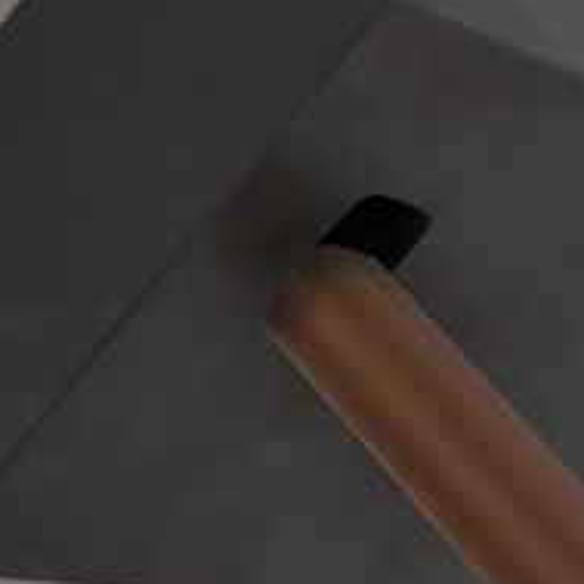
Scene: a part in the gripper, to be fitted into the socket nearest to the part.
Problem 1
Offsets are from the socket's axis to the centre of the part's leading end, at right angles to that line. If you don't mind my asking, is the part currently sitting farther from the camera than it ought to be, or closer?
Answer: closer

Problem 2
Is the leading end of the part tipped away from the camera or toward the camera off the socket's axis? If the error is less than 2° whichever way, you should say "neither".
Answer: neither

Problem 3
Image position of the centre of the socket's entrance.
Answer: (366, 245)

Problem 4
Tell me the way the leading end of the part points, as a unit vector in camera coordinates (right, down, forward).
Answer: [-0.65, -0.66, 0.38]

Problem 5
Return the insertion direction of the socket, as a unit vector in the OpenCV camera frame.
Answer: [-0.59, -0.71, 0.39]

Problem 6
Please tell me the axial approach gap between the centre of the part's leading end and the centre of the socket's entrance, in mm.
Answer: 2.2 mm

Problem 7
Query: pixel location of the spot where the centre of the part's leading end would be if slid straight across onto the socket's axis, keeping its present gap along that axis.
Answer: (383, 267)

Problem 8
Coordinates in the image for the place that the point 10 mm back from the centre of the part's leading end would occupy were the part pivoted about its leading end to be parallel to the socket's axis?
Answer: (390, 391)

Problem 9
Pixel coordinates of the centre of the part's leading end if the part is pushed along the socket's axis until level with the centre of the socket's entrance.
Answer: (298, 264)

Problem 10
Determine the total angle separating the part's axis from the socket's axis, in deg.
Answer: 5.0°
